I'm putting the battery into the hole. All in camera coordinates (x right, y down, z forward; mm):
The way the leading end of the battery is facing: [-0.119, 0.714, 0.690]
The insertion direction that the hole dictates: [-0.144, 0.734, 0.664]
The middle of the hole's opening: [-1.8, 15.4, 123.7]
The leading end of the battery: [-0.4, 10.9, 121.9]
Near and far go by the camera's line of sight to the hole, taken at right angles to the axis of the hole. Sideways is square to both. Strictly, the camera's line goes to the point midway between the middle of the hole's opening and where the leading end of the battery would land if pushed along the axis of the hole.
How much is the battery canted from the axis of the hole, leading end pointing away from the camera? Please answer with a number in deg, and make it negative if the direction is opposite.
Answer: 2

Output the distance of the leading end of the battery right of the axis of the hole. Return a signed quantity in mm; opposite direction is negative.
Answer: 0.4

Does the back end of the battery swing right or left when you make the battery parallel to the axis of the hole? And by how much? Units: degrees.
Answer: 1° right

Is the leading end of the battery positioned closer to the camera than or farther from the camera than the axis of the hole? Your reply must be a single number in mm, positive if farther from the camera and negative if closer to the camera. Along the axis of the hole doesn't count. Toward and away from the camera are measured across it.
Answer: 1.7
